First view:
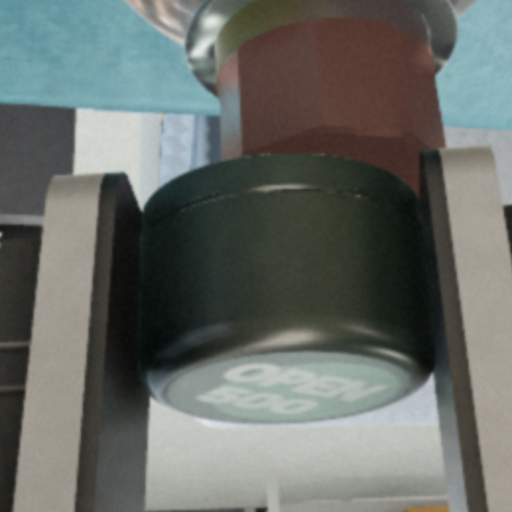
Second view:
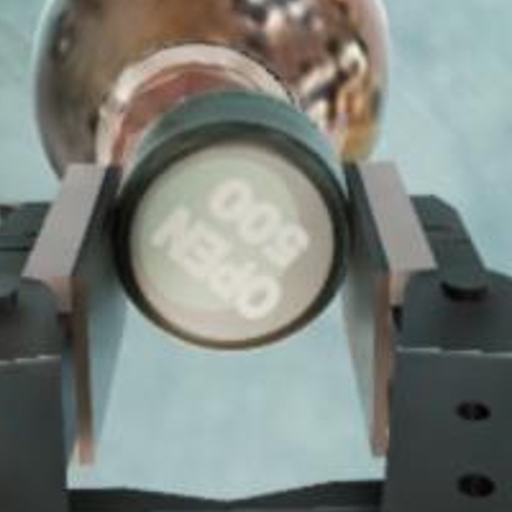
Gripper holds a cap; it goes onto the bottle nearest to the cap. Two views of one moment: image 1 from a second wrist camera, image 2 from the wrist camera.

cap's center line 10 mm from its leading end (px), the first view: (284, 304)
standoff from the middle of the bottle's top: 3.3 mm
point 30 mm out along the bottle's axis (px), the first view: (361, 463)
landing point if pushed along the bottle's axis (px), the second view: (235, 184)
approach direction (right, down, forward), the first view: [-0.08, -0.83, 0.55]
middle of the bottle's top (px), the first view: (335, 182)
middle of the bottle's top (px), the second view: (191, 185)
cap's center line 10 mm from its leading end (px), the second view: (233, 218)
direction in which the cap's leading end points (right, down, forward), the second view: [-0.05, -0.21, 0.98]
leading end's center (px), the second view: (234, 193)
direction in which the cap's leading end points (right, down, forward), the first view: [-0.05, -0.85, 0.52]
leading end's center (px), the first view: (281, 214)
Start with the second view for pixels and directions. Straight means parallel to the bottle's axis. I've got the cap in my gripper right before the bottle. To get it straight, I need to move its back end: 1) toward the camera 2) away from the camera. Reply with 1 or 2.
2
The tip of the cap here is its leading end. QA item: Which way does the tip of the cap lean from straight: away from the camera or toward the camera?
The tip leans 2° away from the camera.
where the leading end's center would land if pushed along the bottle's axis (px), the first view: (279, 187)
